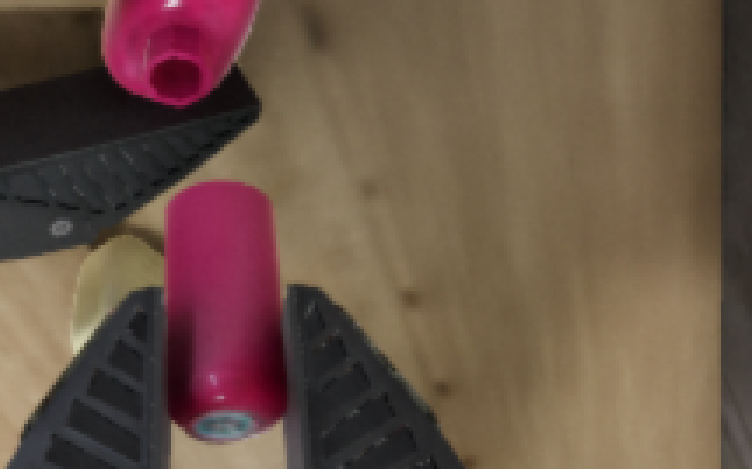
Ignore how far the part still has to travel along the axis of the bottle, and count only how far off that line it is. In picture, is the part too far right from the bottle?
Yes
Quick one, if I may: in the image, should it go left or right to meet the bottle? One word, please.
left
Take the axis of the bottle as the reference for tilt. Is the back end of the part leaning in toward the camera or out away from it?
away
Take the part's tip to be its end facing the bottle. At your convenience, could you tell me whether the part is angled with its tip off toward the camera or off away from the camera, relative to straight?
Toward
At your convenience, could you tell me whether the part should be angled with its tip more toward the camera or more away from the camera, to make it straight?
Away
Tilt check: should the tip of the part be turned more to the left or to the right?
right
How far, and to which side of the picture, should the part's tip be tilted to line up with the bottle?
2° to the right
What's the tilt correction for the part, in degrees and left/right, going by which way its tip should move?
2° right
